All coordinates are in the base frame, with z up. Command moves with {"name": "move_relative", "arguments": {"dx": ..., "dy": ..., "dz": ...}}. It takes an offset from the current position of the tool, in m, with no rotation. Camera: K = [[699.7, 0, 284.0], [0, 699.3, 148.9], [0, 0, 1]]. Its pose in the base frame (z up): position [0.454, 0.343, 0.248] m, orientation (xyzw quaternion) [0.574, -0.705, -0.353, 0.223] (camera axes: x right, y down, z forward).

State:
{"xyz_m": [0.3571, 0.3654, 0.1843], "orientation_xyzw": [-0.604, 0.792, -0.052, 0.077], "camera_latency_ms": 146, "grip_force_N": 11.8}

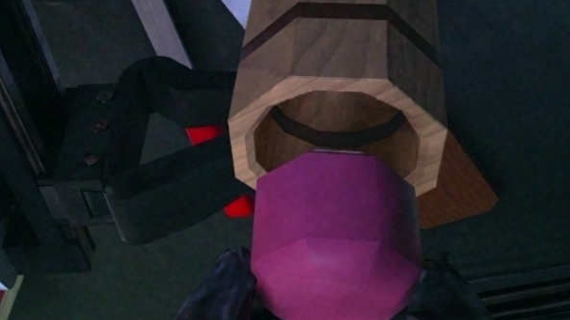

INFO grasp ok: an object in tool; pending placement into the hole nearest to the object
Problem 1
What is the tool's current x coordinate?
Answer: 0.3571 m
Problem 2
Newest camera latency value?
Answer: 146 ms
